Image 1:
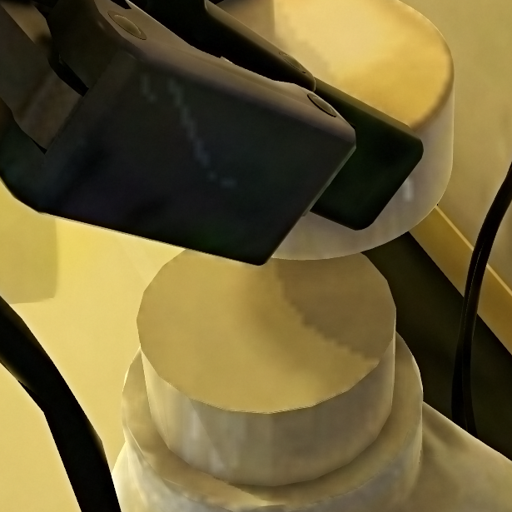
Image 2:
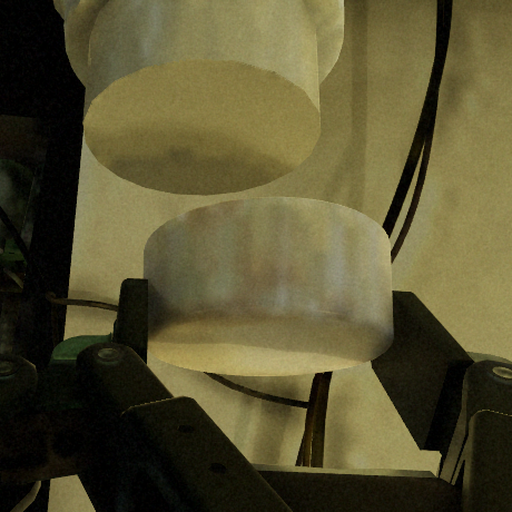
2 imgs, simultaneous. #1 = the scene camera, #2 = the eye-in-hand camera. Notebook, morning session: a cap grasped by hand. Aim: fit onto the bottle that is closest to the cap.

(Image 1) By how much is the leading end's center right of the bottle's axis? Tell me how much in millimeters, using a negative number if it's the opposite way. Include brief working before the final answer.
Leading end at (307, 164), bottle at (265, 313)
Gap along the axis ≈ 18.7 mm
Pushed straight on, it lands at (309, 228)
Its miss has a component of 48.0 px right
Scale that way ≈ 4.57 px/mm
Offset = 48.0 / 4.57 = 10.5 mm
Final answer: +10.5
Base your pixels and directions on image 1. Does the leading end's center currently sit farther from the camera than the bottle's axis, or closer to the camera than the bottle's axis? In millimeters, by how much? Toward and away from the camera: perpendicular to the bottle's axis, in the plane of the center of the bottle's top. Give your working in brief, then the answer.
Image 1: leading end at (307, 164), bottle at (265, 313)
Image 2: leading end at (262, 251), bottle at (200, 139)
Let g be the gap along the axis, d the offset away from image 1's camera, and s the offset to the right in image 1
s ≈ 10.5 mm
In image 1 it looks 31.6 mm out along the axis: 0.7 g + 0.72 d - 0.02 s = 31.6
In image 2 it looks 16.6 mm across the axis (right is positive): 0.85 d - 0.53 s = 16.6
Solving: g = 18.6 mm, d = 26.1 mm
Final answer: Farther, 26.1 mm
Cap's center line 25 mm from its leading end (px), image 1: (305, 70)
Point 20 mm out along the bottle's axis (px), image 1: (261, 245)
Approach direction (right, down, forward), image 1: [0.05, 0.67, 0.74]
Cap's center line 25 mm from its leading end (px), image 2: (263, 344)
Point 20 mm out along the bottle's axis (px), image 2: (199, 215)
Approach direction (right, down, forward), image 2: [0.04, -0.95, 0.30]
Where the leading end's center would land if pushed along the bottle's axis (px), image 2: (261, 186)
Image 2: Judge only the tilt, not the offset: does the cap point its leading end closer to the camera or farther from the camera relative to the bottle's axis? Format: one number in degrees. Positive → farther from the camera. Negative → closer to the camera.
0
